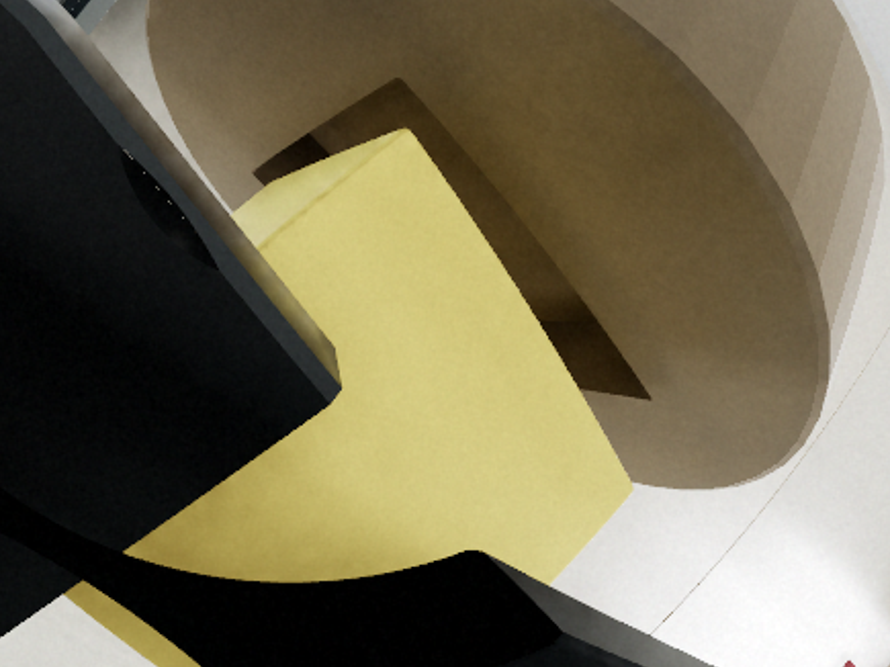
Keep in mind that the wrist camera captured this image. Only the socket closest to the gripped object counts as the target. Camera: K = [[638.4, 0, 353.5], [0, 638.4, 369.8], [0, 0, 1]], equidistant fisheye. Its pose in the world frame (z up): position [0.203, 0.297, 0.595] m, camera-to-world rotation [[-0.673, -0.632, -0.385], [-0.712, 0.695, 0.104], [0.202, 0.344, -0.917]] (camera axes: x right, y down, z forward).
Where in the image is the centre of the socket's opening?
(430, 268)

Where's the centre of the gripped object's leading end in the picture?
(435, 311)

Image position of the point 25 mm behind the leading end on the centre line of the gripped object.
(321, 418)

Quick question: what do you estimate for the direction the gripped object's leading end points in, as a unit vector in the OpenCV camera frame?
[0.72, -0.68, 0.16]

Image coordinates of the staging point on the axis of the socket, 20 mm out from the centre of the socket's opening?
(359, 358)

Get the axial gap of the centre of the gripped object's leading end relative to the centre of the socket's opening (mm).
6.8 mm

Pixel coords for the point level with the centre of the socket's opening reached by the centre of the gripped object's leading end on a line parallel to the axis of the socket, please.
(458, 280)

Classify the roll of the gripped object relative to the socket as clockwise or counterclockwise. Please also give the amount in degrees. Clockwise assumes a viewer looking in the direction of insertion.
Clockwise, 0.4°

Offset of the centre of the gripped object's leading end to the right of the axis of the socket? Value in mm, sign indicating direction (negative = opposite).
+4.9

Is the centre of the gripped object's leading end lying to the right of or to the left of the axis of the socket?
Right

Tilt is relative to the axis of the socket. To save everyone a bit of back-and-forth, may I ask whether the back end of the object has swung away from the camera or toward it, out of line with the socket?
Away

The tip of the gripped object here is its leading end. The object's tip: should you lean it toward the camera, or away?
away

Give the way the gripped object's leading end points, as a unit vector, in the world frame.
[-0.12, -0.97, -0.23]

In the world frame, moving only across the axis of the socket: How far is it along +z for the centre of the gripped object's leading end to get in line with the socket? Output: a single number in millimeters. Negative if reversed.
-4.5

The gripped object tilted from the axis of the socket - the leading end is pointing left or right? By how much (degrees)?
Right, 8.8°

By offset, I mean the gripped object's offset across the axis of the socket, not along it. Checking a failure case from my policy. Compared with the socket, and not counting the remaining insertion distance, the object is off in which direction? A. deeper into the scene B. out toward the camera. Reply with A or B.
B

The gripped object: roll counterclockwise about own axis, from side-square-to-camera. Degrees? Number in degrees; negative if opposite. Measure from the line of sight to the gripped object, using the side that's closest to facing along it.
-23.2

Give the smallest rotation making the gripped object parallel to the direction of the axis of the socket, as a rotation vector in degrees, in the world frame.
[6, -2, 6]
